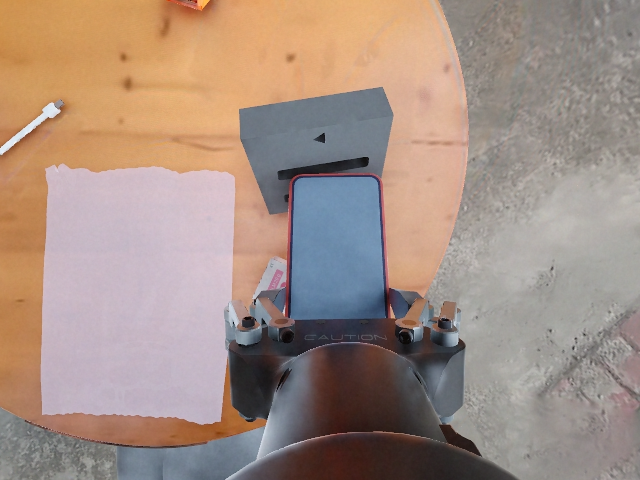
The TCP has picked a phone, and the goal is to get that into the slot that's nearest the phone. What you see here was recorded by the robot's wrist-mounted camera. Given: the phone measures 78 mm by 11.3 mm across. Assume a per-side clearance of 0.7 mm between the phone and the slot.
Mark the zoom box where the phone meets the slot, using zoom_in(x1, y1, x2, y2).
zoom_in(240, 80, 480, 320)
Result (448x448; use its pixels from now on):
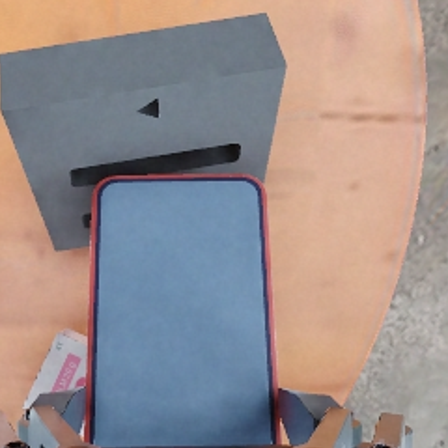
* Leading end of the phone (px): (178, 178)
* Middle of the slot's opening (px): (155, 165)
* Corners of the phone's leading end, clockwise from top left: (104, 173), (253, 171), (250, 182), (107, 184)
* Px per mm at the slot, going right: 2.2
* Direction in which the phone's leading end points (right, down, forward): [0.00, -0.96, 0.27]
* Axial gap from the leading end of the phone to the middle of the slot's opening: 7.5 mm
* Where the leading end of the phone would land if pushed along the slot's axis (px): (175, 165)
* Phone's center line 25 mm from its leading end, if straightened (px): (188, 222)
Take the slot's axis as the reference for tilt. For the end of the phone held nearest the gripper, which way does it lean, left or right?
left
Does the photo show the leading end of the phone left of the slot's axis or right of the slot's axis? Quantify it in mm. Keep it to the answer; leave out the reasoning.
9.2 mm right
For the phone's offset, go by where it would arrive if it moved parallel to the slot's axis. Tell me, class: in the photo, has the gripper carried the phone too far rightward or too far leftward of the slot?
It has carried it too far rightward.
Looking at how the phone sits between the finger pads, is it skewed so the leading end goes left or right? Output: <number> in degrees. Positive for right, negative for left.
0
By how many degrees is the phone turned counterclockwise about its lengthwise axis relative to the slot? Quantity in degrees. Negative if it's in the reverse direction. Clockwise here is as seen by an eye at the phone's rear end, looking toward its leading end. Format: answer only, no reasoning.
-1
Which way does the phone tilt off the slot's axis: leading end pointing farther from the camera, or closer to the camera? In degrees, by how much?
11° closer
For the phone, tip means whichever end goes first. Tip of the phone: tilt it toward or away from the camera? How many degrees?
Away, 11°
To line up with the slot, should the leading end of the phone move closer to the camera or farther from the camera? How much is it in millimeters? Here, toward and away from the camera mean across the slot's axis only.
3.5 mm closer
